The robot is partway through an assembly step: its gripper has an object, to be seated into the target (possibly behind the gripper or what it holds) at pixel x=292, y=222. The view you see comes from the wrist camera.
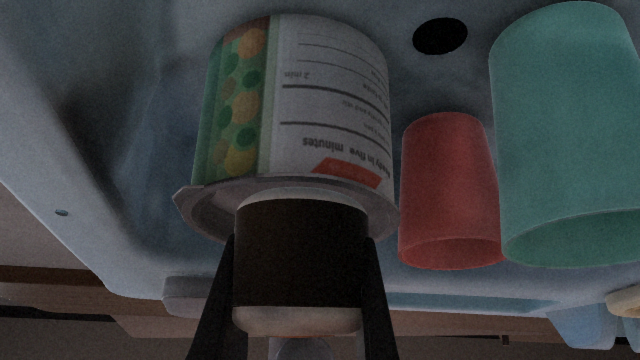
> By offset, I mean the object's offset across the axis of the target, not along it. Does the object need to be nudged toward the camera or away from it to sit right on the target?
Away from it
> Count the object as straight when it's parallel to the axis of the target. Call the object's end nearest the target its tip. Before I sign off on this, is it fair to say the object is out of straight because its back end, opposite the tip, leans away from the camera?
Yes
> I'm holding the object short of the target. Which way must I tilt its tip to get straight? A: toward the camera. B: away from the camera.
B
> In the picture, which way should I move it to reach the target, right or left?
left
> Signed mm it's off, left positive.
-2.8 mm
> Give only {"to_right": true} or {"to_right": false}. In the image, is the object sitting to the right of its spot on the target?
{"to_right": true}
